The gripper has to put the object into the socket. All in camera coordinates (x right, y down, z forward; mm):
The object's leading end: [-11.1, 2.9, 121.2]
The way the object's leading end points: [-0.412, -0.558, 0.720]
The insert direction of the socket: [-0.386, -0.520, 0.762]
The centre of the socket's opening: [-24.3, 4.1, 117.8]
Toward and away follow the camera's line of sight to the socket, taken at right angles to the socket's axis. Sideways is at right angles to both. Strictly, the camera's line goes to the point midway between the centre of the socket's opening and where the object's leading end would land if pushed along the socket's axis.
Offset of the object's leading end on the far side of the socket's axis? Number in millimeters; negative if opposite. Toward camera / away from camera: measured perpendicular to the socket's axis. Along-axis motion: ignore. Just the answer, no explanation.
4.8
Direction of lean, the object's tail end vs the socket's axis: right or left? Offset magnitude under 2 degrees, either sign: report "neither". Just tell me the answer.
neither
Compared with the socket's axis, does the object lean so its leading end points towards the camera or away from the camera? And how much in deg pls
3 degrees towards
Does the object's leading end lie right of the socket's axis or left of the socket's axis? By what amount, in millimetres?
12.7 mm right
